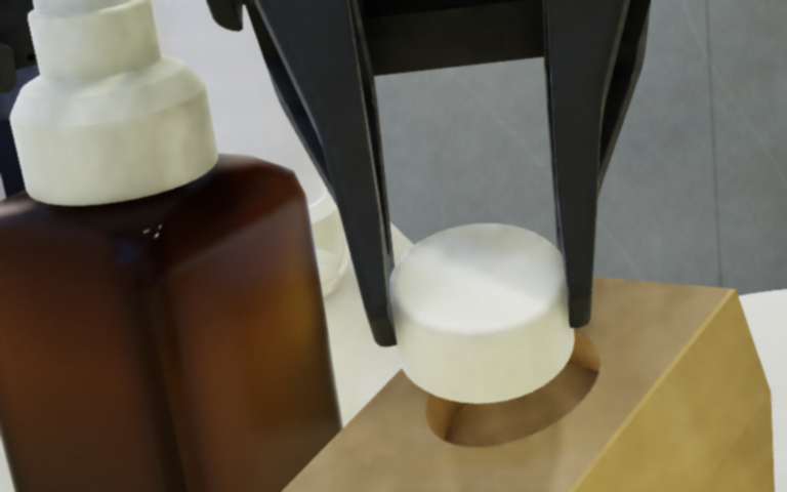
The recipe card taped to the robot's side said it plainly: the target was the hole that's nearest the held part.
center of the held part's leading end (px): (485, 341)
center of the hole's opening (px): (511, 384)
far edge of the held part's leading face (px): (465, 288)
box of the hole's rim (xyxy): [426, 327, 600, 446]
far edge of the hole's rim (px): (491, 341)
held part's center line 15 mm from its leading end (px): (477, 273)
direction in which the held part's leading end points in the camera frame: [0.12, 0.79, 0.60]
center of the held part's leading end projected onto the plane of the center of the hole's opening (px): (519, 419)
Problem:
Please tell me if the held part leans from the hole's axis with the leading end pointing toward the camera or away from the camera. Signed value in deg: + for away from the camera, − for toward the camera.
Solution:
11.9
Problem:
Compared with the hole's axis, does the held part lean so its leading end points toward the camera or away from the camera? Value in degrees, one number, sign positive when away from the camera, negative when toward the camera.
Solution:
11.9
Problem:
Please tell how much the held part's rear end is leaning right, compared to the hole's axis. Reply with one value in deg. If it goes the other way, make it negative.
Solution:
13.4
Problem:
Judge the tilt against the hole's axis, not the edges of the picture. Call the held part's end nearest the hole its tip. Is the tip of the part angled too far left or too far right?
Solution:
Too far left
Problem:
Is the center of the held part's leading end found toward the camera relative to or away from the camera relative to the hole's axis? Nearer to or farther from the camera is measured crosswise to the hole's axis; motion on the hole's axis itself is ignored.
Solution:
toward
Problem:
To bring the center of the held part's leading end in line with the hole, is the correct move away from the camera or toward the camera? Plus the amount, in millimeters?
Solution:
away, 11.5 mm
